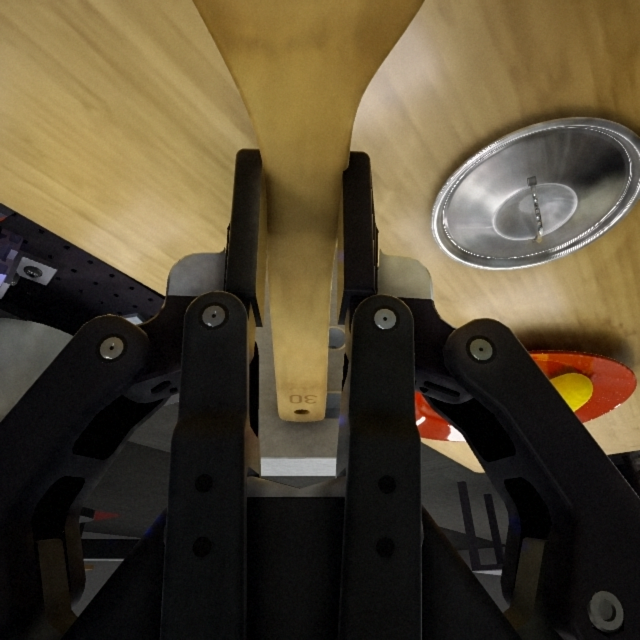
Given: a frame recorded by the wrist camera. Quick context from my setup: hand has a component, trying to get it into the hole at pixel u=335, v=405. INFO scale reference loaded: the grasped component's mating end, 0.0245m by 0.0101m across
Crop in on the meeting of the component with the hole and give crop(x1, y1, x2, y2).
crop(170, 270, 400, 500)
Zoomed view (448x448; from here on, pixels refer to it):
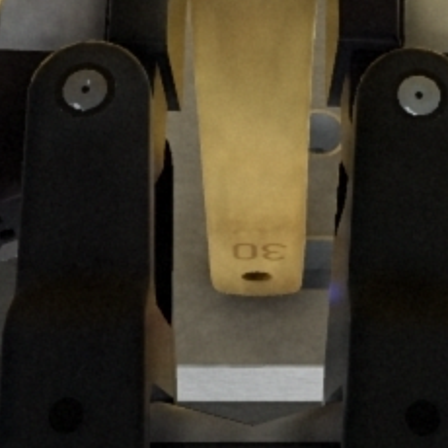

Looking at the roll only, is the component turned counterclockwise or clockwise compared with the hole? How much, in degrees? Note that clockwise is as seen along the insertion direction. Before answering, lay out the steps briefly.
Across its leading end, its midline runs from [229, 281] to [285, 282]
Matched to the hole, that would run from [229, 281] to [285, 282]
So it's rolled about 0°
Answer: 0 degrees

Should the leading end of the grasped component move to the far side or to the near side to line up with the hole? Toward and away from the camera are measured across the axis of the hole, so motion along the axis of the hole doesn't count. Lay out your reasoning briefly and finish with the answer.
Leading end at [257, 281], hole at [322, 264]
Gap along the axis ≈ 0.7 mm
Pushed straight in, it lands at [257, 282]
Its miss has a component of 22.6 px to the near side
Scale that way ≈ 3.37 px/mm
Offset = 22.6 / 3.37 = 6.7 mm
Answer: far side

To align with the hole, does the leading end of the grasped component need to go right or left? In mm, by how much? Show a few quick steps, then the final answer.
Leading end at [257, 281], hole at [322, 264]
Gap along the axis ≈ 0.7 mm
Pushed straight in, it lands at [257, 282]
Its miss has a component of 63.5 px left
Scale that way ≈ 3.54 px/mm
Offset = 63.5 / 3.54 = 17.9 mm
Answer: 17.9 mm right

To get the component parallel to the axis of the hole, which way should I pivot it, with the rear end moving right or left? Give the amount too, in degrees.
0 degrees

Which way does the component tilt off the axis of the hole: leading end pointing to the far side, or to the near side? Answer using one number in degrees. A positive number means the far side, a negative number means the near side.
-1

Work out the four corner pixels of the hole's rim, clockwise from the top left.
[271, 239], [372, 240], [374, 289], [270, 289]

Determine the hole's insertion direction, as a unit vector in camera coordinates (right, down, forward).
[-0.03, 0.52, 0.85]

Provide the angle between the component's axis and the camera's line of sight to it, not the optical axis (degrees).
21

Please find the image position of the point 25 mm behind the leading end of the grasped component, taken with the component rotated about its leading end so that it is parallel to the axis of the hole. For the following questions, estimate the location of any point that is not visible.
[256, 247]
